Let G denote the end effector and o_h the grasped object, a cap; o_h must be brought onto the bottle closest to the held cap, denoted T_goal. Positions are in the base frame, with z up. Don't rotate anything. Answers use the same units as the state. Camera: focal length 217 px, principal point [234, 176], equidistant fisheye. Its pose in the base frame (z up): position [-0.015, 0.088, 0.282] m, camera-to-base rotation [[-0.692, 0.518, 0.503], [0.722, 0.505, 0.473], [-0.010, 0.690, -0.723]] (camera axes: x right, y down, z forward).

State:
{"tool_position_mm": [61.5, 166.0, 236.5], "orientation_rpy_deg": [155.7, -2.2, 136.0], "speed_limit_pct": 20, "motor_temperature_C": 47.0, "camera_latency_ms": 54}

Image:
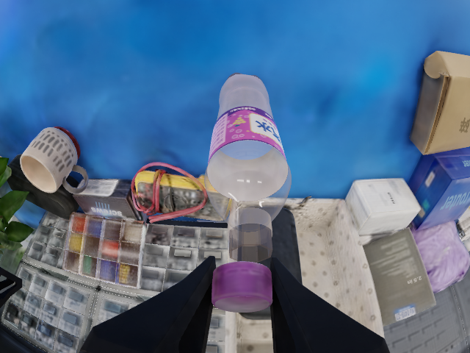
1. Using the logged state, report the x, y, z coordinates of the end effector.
[61.5, 166.0, 236.5]
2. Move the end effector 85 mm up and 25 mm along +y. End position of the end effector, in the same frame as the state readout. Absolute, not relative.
[61.5, 191.0, 321.5]
